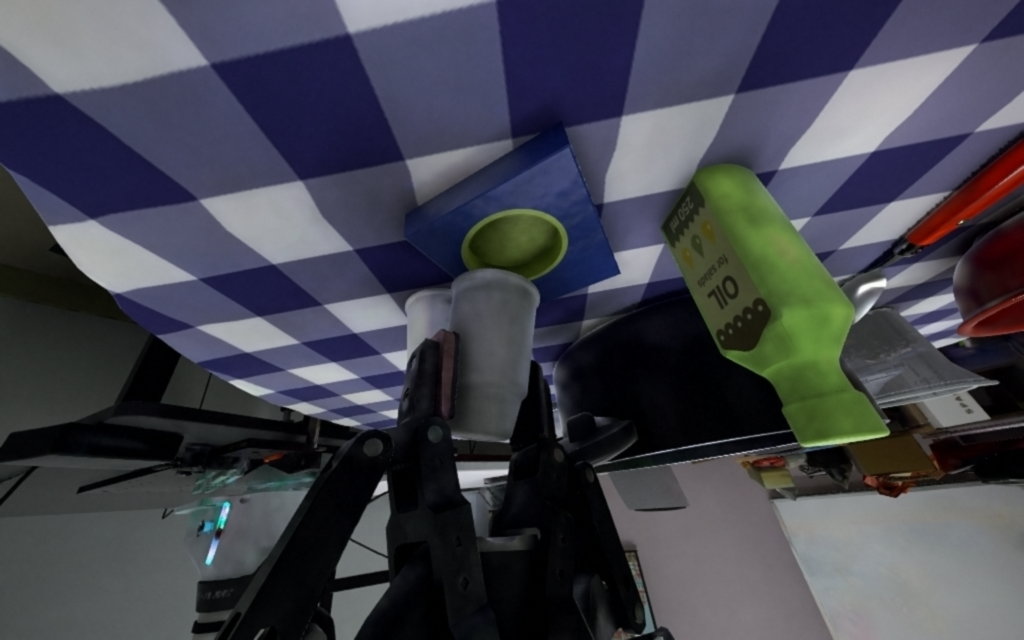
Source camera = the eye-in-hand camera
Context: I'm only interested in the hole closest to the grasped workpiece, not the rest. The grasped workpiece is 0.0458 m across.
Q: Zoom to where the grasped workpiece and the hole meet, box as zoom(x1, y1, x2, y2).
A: zoom(270, 80, 640, 450)
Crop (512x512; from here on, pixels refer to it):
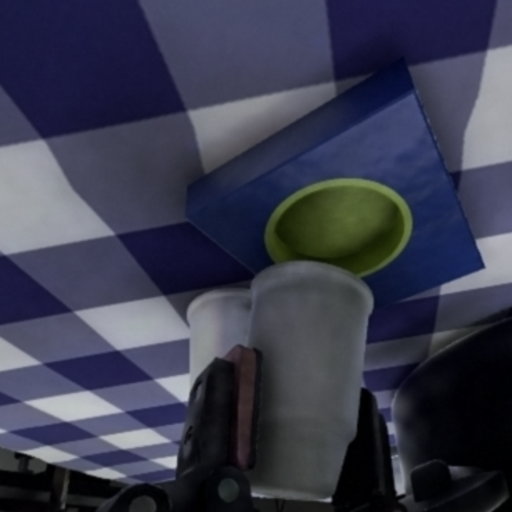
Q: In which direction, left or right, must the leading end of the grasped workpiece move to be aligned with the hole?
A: Right
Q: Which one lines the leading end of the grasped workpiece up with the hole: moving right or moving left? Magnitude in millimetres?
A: Right, 12.8 mm
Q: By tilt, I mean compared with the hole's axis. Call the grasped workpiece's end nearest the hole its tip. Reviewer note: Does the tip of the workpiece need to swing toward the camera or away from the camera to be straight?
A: The tip needs to swing 2° away from the camera.
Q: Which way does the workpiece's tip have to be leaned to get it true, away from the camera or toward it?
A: Away
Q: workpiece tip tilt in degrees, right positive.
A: 12
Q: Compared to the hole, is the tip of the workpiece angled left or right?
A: Right.
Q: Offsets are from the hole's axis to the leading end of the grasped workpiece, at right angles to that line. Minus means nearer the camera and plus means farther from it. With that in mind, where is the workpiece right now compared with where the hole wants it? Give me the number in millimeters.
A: +14.5 mm
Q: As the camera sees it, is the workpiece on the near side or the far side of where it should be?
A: the far side
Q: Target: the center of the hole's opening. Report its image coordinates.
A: x=339, y=237
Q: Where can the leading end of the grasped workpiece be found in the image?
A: x=312, y=297
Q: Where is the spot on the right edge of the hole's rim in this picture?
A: x=404, y=228
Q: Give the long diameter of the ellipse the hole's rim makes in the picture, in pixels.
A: 133 px
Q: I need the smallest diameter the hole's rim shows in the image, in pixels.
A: 91 px
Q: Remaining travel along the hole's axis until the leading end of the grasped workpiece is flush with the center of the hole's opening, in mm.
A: 14.2 mm
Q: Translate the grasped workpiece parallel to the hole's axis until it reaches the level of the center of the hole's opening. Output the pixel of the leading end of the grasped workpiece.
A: x=308, y=267
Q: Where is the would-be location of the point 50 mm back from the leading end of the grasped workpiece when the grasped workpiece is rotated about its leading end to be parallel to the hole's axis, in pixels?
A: x=327, y=426
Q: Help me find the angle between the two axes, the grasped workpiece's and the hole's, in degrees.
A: 12°
